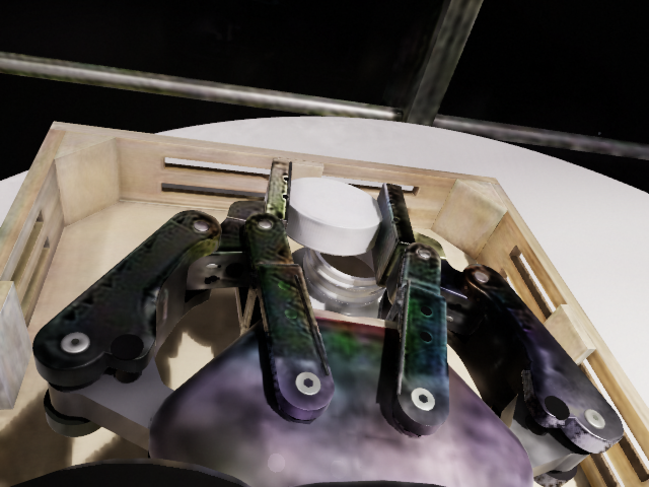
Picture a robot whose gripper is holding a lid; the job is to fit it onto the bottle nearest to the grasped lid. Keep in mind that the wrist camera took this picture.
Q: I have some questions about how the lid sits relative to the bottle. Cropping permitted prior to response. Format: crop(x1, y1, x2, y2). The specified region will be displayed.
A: crop(190, 90, 480, 380)
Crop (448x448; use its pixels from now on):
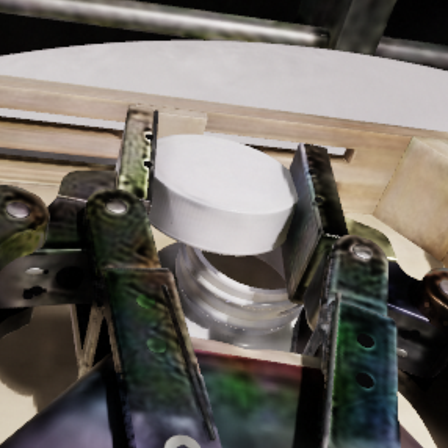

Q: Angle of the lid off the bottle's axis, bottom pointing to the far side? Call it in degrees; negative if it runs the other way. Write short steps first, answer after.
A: If it were straight, the lid would be seen about 51° from end-on
It's seen about 62° from end-on
Its top leans 62 - 51 = 11° to the far side, so its bottom points to the near side
=> -11

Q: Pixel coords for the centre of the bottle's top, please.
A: (255, 243)

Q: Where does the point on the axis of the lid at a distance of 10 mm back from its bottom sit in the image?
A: (221, 175)

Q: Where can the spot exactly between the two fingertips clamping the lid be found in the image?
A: (219, 156)

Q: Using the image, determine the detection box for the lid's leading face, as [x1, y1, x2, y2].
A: [133, 172, 288, 256]

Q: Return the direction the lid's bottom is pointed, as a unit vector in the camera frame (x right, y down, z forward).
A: [-0.24, 0.83, 0.50]

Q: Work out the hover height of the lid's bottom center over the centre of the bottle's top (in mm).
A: 5.9 mm

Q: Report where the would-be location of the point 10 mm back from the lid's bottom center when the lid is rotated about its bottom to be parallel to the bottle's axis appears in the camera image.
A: (221, 180)

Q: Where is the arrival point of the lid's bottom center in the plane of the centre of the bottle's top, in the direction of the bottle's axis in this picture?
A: (206, 227)
